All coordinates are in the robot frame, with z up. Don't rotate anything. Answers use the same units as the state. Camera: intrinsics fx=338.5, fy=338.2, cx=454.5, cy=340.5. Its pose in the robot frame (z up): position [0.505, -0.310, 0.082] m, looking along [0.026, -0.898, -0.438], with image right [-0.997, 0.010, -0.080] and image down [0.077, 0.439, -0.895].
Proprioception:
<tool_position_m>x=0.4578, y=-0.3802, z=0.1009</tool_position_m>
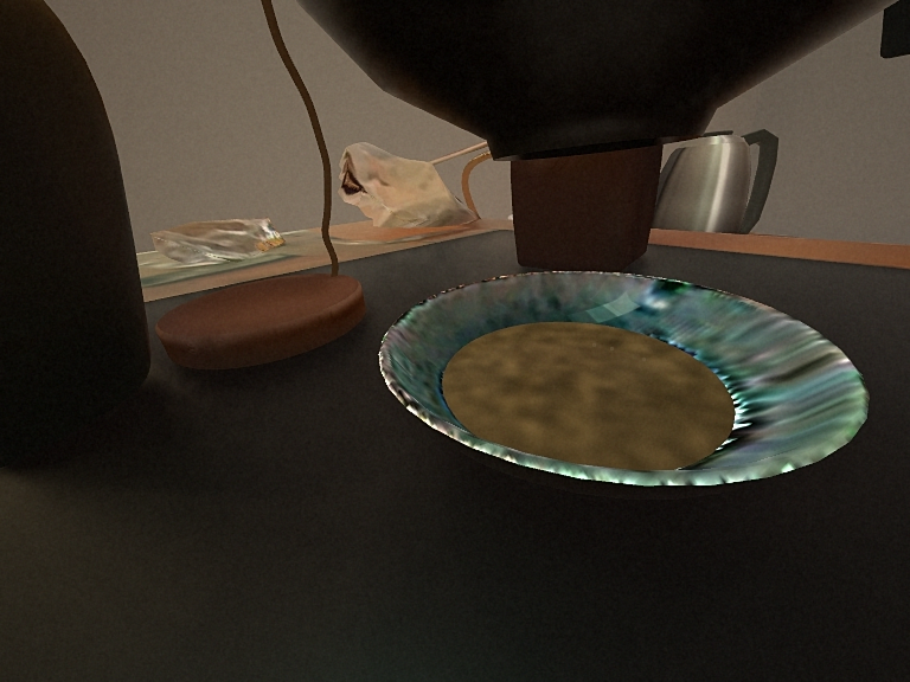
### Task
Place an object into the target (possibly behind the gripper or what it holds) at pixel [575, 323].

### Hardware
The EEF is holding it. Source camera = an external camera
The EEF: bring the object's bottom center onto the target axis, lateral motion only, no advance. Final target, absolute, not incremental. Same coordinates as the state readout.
x=0.4544, y=-0.3887, z=0.1009
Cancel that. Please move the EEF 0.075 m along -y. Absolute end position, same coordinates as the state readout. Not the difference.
x=0.4578, y=-0.4552, z=0.1009
